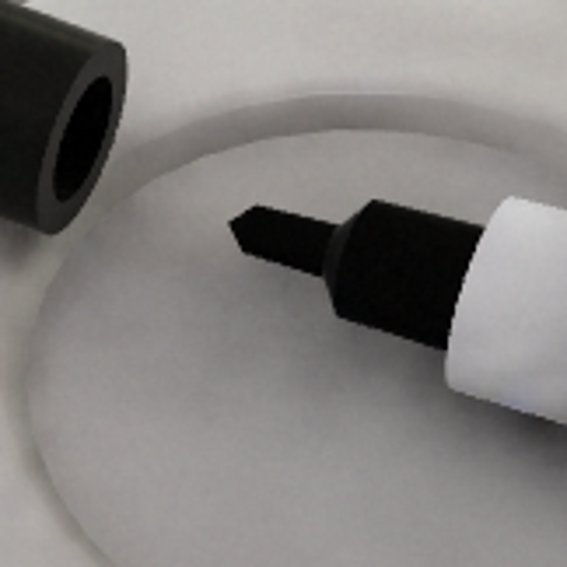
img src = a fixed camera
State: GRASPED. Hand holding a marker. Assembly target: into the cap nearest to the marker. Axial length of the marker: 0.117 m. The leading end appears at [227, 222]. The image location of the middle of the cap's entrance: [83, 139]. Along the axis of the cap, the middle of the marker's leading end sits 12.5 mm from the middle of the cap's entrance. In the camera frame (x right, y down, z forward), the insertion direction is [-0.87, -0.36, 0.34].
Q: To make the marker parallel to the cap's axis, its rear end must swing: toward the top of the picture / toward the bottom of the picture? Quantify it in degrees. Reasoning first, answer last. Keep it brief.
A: Leading end at [227, 222]
20 mm back along its center line: [470, 290]
If it were straight, that would be at [468, 308]
The difference has a component of 18.1 px toward the top of the picture
At about 13.27 px/mm, that's 18.1 / 13.27 = 1.4 mm
Its rear end leans asin(1.4 / 20) = 4° that way, so its leading end points toward the bottom of the picture
Answer: 4 degrees down
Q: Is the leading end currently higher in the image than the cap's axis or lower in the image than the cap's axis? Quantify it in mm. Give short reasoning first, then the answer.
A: Leading end at [227, 222], cap at [83, 139]
Gap along the axis ≈ 12.5 mm
Pushed straight in, it lands at [85, 171]
Its miss has a component of 29.4 px toward the bottom of the picture
Scale that way ≈ 12.51 px/mm
Offset = 29.4 / 12.51 = 2.4 mm
Answer: 2.4 mm lower
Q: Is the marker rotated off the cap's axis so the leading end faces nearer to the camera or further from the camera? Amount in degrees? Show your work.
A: Leading end at [227, 222]
20 mm back along its center line: [470, 290]
If it were straight, that would be at [468, 308]
The difference has a component of 3.0 px nearer to the camera
At about 1.66 px/mm, that's 3.0 / 1.66 = 1.8 mm
Its rear end leans asin(1.8 / 20) = 5° that way, so its leading end points further from the camera
Answer: 5 degrees further
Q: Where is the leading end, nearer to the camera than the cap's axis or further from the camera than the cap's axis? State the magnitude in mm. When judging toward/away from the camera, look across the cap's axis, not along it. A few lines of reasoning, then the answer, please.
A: Leading end at [227, 222], cap at [83, 139]
Gap along the axis ≈ 12.5 mm
Pushed straight in, it lands at [85, 171]
Its miss has a component of 13.7 px further from the camera
Scale that way ≈ 3.71 px/mm
Offset = 13.7 / 3.71 = 3.7 mm
Answer: 3.7 mm further
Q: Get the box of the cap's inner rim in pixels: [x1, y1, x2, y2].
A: [53, 76, 112, 202]
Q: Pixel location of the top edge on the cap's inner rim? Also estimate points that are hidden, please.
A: [106, 75]
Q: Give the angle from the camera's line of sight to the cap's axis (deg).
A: 72
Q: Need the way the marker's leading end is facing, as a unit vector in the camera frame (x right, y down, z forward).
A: [-0.85, -0.30, 0.43]
